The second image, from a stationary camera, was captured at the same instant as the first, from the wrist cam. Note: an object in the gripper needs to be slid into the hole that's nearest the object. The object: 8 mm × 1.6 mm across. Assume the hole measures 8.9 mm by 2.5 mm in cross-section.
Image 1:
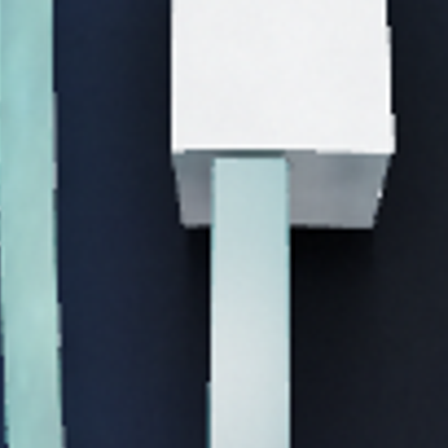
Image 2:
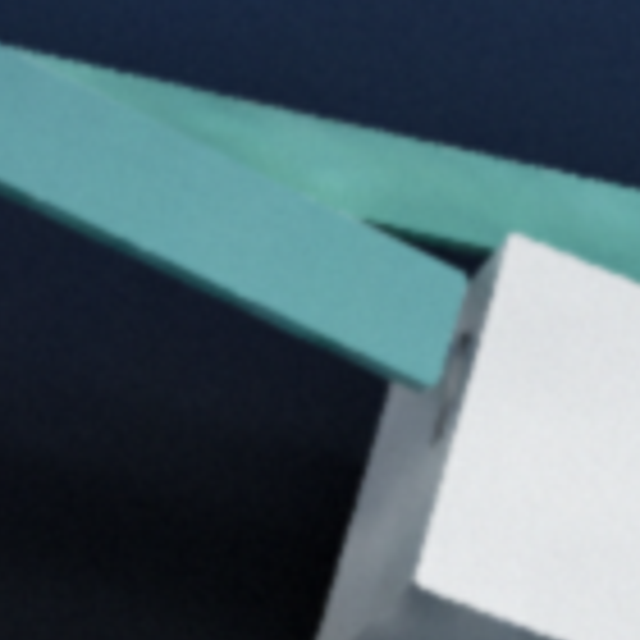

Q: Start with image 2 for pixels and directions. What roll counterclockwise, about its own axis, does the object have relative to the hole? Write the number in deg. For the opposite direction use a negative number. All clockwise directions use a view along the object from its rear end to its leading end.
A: -2

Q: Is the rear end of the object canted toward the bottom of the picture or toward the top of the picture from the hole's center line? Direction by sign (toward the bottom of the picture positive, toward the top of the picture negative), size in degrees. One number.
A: -4

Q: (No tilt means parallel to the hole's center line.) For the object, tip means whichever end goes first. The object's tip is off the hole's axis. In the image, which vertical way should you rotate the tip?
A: Up

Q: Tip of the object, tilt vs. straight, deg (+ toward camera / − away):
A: -6°

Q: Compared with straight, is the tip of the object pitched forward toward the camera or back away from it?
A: The tip is pitched back away from the camera.

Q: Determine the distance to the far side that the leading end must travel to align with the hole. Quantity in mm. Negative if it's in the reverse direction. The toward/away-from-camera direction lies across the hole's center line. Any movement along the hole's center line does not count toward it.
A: +4.1
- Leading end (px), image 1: (250, 162)
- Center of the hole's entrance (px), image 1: (252, 165)
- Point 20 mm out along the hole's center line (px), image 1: (253, 314)
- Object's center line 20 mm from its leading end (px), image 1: (249, 308)
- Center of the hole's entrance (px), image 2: (452, 382)
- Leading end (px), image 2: (448, 336)
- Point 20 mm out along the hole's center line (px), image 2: (150, 262)
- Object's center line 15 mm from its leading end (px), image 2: (229, 229)
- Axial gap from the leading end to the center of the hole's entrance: 2.1 mm
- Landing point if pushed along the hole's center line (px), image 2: (480, 349)
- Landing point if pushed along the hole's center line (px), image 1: (250, 146)
